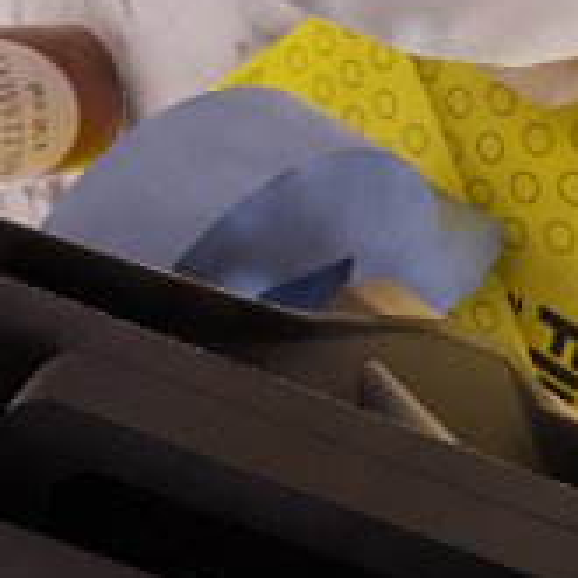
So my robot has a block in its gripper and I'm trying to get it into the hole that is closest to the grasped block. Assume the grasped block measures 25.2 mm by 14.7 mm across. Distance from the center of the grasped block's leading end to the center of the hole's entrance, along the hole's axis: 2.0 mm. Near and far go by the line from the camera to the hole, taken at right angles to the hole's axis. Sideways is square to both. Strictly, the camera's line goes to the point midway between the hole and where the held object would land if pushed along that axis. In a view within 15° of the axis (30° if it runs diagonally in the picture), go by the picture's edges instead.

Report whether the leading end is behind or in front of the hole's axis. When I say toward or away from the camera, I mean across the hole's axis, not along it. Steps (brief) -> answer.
Leading end at (333, 347), hole at (292, 354)
Gap along the axis ≈ 2.0 mm
Pushed straight in, it lands at (325, 340)
Its miss has a component of 17.1 px away from the viewer
Scale that way ≈ 3.14 px/mm
Offset = 17.1 / 3.14 = 5.4 mm
So: Behind
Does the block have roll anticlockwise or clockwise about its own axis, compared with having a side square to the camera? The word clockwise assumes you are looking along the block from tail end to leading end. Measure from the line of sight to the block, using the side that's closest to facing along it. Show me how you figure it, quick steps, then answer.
Across its leading end, its midline runs from (302, 413) to (366, 279)
Square to the camera, that would run from (285, 412) to (380, 284)
So it's rolled about 26° anticlockwise
So: Anticlockwise
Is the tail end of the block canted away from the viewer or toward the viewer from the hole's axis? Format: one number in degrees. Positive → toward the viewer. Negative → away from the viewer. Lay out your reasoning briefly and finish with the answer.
Leading end at (333, 347)
10 mm back along its center line: (379, 383)
If it were straight, that would be at (377, 383)
The difference has a component of 1.7 px away from the viewer
At about 2.79 px/mm, that's 1.7 / 2.79 = 0.6 mm
Its tail end leans asin(0.6 / 10) = 3° that way, so its leading end points toward the viewer
So: -3
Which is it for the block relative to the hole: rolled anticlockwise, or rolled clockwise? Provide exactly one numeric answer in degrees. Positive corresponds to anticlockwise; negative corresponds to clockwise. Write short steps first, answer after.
Across its leading end, its midline runs from (302, 413) to (366, 279)
Matched to the hole, that would run from (318, 405) to (350, 284)
So it's rolled about 19° clockwise
So: -19
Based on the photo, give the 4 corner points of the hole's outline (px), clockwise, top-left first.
(257, 294), (355, 255), (321, 404), (228, 455)
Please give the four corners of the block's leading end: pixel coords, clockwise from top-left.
(340, 282), (389, 277), (328, 405), (274, 421)
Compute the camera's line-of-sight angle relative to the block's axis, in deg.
65
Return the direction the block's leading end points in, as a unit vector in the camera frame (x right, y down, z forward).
[-0.73, -0.43, 0.53]
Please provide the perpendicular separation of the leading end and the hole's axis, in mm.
7.4
